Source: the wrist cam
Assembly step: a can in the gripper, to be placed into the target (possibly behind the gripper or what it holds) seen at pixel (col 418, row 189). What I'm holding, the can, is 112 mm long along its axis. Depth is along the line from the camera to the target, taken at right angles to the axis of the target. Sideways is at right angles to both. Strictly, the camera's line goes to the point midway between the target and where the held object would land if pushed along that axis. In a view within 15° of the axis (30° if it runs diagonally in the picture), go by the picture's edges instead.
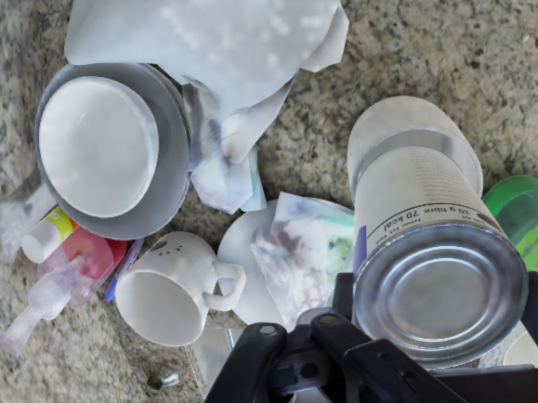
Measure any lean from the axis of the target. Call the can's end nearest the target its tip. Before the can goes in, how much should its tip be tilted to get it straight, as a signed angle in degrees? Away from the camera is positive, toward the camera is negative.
-2°
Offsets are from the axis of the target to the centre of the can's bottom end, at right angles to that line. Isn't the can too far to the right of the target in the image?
No
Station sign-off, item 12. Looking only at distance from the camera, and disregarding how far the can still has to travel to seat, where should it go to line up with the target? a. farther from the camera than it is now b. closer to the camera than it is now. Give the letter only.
b
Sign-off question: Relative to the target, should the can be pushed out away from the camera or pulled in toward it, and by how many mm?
In toward the camera, 3.5 mm
